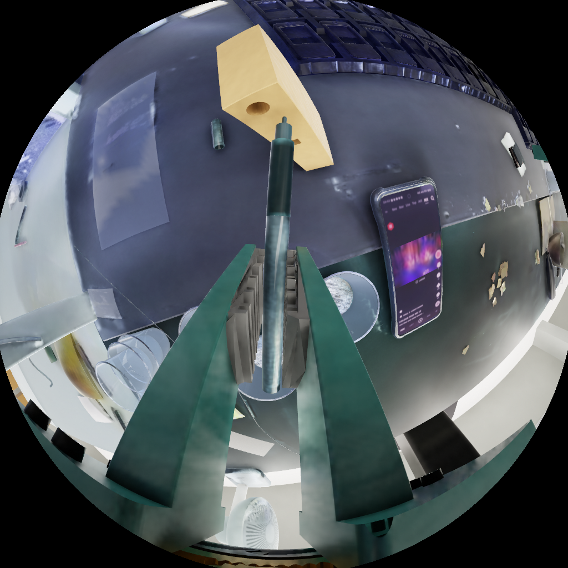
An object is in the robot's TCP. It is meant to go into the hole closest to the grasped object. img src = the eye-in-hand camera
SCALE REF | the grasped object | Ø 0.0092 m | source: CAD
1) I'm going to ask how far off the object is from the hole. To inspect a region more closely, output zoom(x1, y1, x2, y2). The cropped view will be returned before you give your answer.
zoom(220, 80, 340, 200)
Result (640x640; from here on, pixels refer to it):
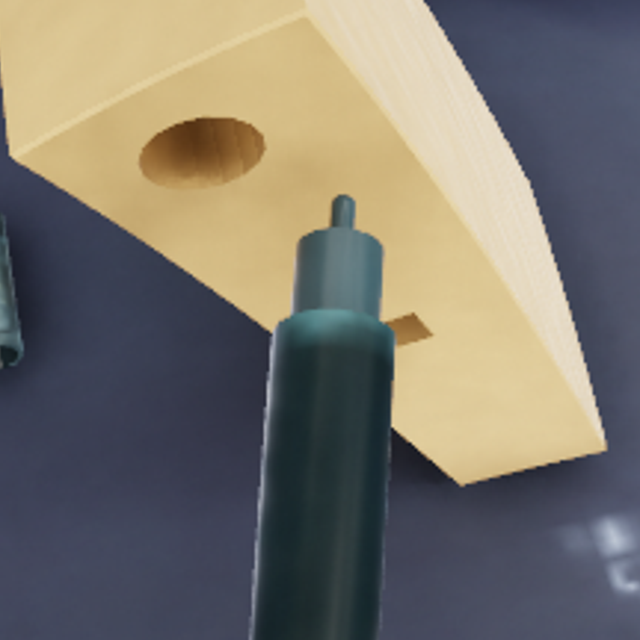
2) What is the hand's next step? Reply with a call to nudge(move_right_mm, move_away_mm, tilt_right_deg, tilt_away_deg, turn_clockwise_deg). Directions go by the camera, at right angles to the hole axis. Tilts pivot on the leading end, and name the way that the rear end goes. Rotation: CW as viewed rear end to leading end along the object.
nudge(-10.1, -1.8, 14, 0, 0)
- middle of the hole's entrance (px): (202, 154)
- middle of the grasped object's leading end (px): (343, 196)
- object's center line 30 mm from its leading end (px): (321, 525)
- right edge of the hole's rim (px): (265, 140)
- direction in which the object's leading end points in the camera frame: [0.05, -0.97, -0.22]
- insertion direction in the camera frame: [-0.18, -0.96, -0.20]
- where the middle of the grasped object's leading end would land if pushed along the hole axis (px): (329, 141)
